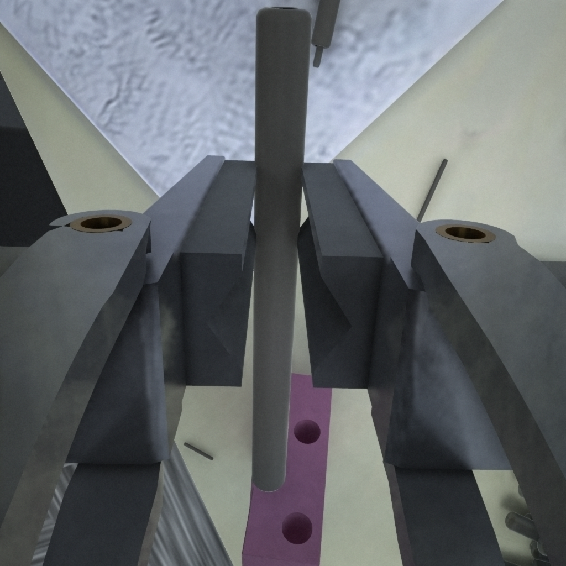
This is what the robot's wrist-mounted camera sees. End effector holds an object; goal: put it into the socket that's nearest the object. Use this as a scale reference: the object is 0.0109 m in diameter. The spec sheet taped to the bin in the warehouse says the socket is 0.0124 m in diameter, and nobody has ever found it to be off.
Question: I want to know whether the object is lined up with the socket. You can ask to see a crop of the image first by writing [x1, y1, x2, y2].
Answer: [150, 366, 350, 566]
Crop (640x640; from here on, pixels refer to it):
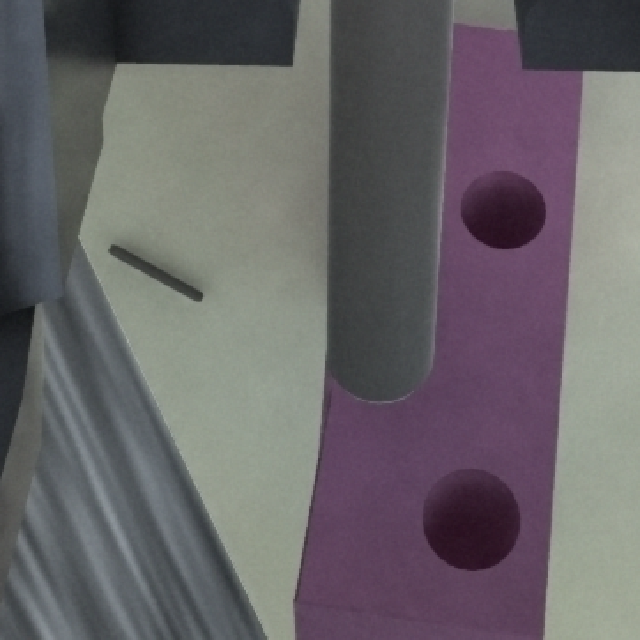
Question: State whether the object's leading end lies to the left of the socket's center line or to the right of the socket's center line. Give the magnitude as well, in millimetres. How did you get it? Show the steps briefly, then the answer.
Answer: Leading end at (379, 365), socket at (471, 518)
Gap along the axis ≈ 52.2 mm
Pushed straight in, it lands at (372, 544)
Its miss has a component of 95.9 px to the left
Scale that way ≈ 7.94 px/mm
Offset = 95.9 / 7.94 = 12.1 mm
Final answer: Left, 12.1 mm
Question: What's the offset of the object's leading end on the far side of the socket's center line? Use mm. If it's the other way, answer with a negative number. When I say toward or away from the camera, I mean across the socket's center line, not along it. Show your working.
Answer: Leading end at (379, 365), socket at (471, 518)
Gap along the axis ≈ 52.2 mm
Pushed straight in, it lands at (372, 544)
Its miss has a component of 37.5 px nearer to the camera
Scale that way ≈ 8.3 px/mm
Offset = 37.5 / 8.3 = 4.5 mm
Final answer: -4.5
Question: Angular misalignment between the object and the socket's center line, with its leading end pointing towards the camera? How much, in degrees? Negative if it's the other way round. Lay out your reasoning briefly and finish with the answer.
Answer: If it were straight, the object would be seen about 24° from end-on
It's seen about 38° from end-on
Its tail end leans 38 - 24 = 14° further from the camera, so its leading end points nearer to the camera
Final answer: 14
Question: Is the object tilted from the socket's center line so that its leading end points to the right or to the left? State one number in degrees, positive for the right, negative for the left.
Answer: 1
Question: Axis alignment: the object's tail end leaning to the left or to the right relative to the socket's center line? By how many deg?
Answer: Left, 1°
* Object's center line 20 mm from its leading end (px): (384, 229)
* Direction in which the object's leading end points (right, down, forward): [-0.04, 0.86, 0.52]
